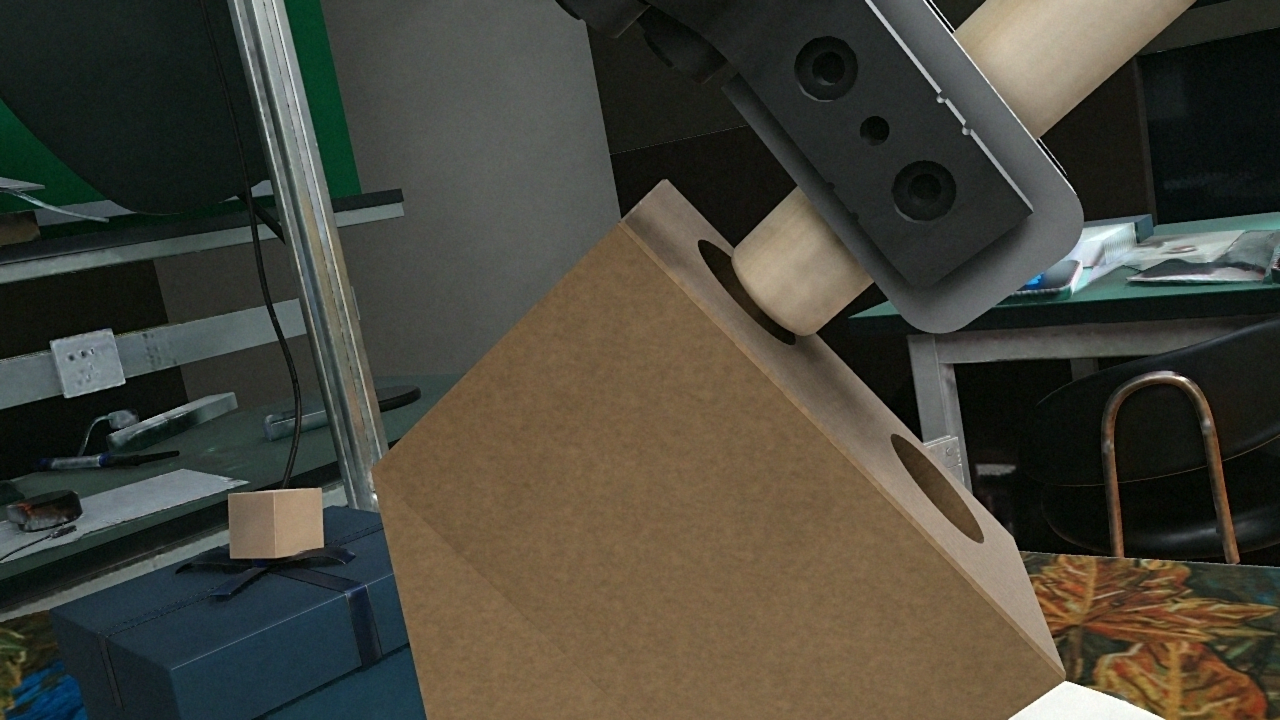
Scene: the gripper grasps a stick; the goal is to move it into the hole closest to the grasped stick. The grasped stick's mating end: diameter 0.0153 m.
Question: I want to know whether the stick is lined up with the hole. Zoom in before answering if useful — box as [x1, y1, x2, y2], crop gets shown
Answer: [610, 0, 1040, 430]
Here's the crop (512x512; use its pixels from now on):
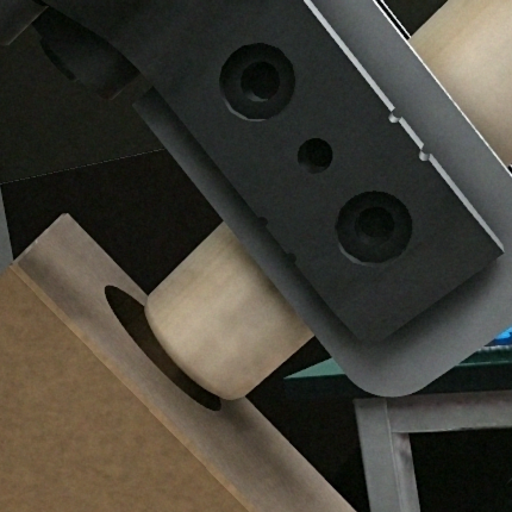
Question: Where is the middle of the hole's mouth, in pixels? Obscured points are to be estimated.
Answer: [163, 347]
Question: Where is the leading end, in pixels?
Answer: [188, 352]
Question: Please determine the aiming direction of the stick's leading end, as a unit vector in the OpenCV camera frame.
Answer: [-0.66, 0.63, 0.40]
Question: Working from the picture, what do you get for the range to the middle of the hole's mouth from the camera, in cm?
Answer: 14.3 cm
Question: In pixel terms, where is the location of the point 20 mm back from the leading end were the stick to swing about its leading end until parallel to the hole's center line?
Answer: [329, 224]
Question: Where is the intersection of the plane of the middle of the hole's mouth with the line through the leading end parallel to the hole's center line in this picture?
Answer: [175, 365]
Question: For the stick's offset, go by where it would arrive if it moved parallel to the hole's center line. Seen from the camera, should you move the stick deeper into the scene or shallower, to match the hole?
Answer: Deeper
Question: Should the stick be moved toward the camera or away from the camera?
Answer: away from the camera
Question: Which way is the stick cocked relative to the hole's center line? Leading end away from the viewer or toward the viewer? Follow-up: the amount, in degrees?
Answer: Away, 6°
